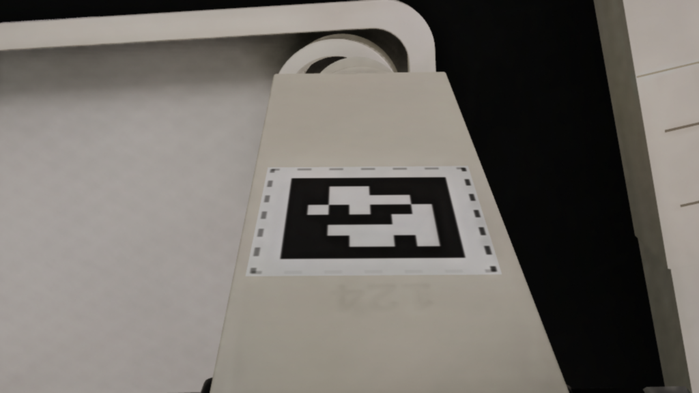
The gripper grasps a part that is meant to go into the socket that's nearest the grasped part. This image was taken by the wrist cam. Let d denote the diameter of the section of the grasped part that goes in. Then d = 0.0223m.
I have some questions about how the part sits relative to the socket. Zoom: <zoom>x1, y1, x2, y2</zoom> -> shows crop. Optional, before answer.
<zoom>180, 0, 570, 390</zoom>
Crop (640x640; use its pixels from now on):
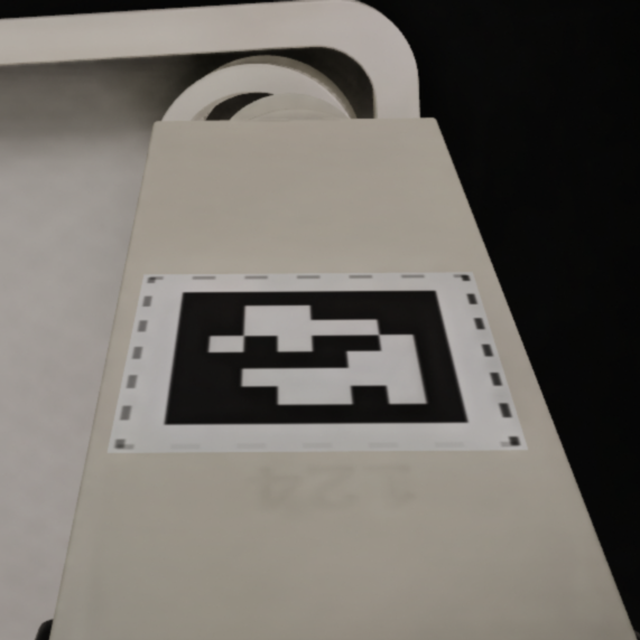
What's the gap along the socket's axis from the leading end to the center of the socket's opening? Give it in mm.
Unclear when looking along the axis: roughly 20 to 41 mm. A look from the side would settle it.
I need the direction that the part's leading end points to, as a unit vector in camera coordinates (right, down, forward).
[-0.02, -0.46, 0.89]
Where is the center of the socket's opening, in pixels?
(253, 173)
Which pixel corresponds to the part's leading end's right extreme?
(367, 165)
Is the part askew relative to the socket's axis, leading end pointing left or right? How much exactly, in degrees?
4 deg left
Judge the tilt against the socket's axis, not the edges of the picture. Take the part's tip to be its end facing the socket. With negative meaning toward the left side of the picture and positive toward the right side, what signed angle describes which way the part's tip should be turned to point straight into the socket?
+4°
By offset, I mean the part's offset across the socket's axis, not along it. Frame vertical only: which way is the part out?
Toward the top
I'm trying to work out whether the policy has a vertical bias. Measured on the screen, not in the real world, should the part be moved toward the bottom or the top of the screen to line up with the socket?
Bottom
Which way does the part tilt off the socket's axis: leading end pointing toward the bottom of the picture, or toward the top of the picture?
up
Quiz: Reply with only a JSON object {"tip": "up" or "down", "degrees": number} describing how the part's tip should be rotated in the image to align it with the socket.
{"tip": "down", "degrees": 13}
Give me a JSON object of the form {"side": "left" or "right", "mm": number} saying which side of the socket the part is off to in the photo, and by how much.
{"side": "right", "mm": 6.7}
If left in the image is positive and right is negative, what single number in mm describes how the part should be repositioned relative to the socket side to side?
+6.7 mm
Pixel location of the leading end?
(289, 166)
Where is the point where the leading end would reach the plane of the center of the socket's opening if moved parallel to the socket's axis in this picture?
(298, 139)
